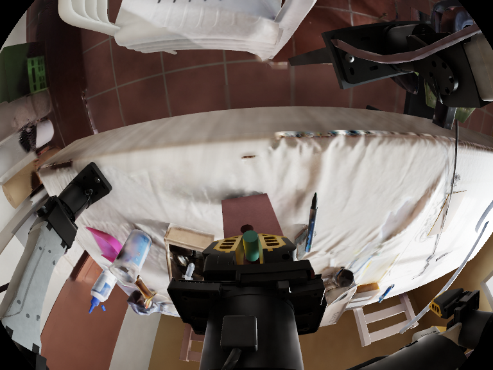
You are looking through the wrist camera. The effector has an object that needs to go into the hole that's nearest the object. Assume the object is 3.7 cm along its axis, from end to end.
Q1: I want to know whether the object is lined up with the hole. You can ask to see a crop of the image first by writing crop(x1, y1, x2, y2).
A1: crop(190, 210, 290, 310)
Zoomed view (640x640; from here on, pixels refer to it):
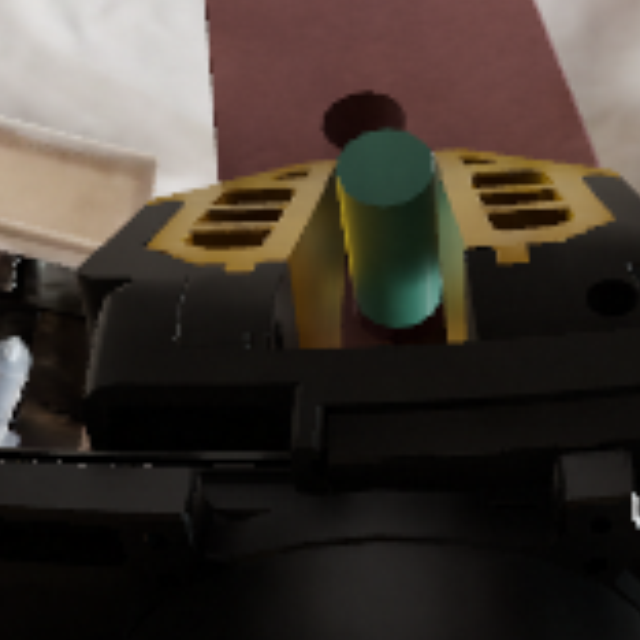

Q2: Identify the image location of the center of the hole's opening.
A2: (401, 303)

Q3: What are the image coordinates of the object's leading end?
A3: (398, 291)

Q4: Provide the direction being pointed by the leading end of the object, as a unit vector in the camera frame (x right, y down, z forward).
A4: [0.07, 0.79, 0.61]

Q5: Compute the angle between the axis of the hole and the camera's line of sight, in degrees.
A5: 35°

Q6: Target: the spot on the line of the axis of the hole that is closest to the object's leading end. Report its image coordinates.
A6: (400, 290)

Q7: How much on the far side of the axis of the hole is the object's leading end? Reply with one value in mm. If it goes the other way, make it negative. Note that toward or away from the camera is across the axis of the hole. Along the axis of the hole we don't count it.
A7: -0.3

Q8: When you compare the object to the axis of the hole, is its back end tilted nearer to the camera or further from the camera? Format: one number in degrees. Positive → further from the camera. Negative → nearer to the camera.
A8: -4

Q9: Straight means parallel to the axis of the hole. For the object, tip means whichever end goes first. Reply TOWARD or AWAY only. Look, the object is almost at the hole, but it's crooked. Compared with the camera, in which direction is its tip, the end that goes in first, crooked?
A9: AWAY

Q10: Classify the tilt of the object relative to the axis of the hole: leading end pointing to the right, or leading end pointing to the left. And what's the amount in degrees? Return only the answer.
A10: 0°
